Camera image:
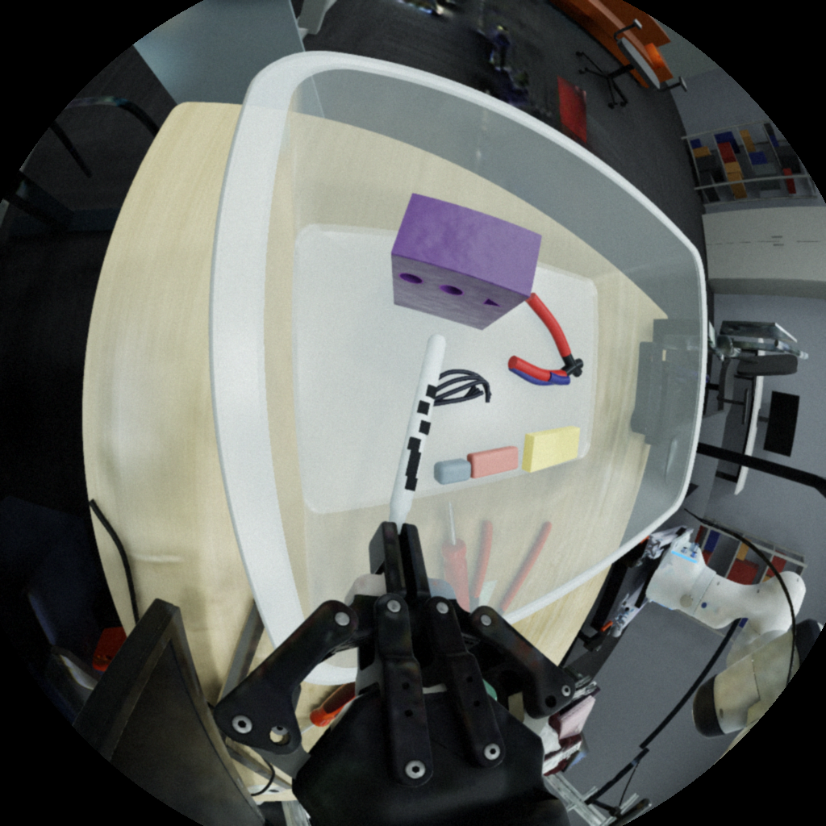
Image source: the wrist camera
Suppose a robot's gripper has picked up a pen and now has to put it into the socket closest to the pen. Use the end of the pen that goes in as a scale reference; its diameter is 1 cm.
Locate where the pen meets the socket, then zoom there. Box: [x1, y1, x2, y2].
[360, 280, 520, 440]
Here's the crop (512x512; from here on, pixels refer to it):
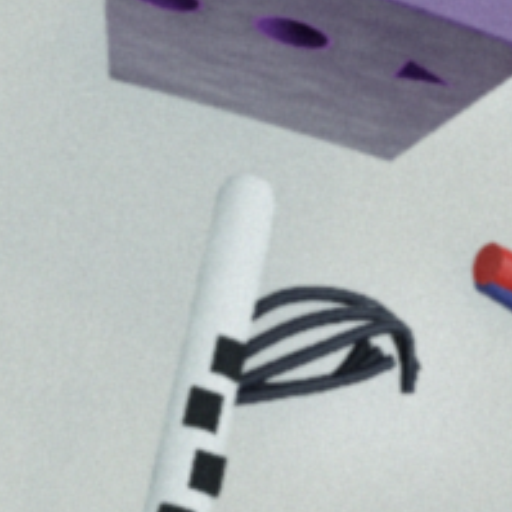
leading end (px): x=248, y=186
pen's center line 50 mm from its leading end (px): x=184, y=476
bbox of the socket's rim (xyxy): [257, 17, 328, 48]
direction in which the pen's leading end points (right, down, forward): [0.22, -0.94, 0.26]
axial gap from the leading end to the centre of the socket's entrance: 29.1 mm
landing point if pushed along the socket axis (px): x=292, y=28
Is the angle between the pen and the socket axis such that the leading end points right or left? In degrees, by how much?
left, 3 degrees
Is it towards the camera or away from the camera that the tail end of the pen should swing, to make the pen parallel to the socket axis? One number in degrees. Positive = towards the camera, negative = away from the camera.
-18
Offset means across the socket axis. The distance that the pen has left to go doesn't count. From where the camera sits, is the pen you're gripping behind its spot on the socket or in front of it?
In front
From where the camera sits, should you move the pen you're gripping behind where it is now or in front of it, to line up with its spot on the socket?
Behind
